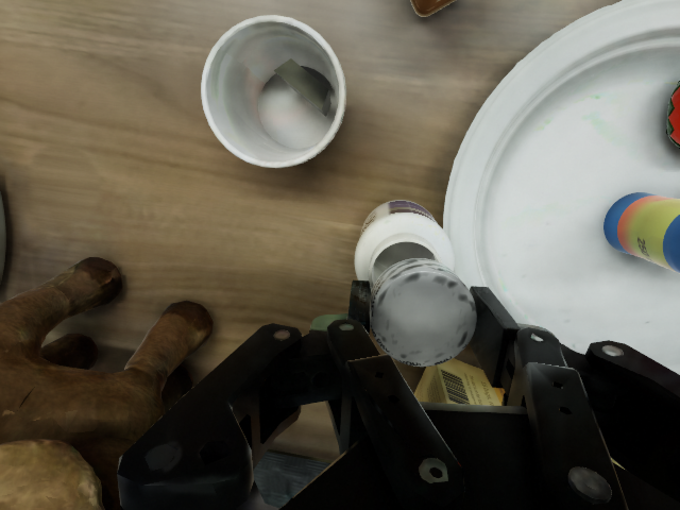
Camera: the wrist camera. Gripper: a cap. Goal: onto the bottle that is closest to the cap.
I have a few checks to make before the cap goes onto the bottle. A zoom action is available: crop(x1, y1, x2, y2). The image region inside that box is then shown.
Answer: crop(290, 160, 510, 380)
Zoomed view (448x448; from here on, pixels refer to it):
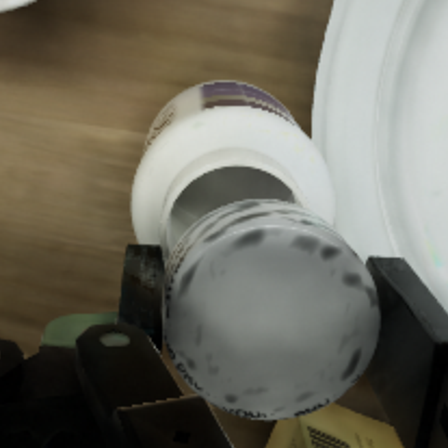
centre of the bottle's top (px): (236, 234)
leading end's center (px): (259, 290)
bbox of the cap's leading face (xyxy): [161, 197, 357, 380]
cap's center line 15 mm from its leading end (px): (270, 319)
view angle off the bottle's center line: 16.3°
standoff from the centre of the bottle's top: 5.4 mm
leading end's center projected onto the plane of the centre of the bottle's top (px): (257, 282)
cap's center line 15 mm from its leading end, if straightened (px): (265, 319)

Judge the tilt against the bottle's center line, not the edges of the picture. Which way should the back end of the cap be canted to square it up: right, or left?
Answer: It should be canted left.

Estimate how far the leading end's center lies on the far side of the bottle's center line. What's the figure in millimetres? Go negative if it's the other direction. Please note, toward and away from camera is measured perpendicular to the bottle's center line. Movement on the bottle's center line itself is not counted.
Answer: +10.7

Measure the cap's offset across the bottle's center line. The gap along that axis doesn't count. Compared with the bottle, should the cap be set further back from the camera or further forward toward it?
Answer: Further forward
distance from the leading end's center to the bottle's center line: 10.9 mm
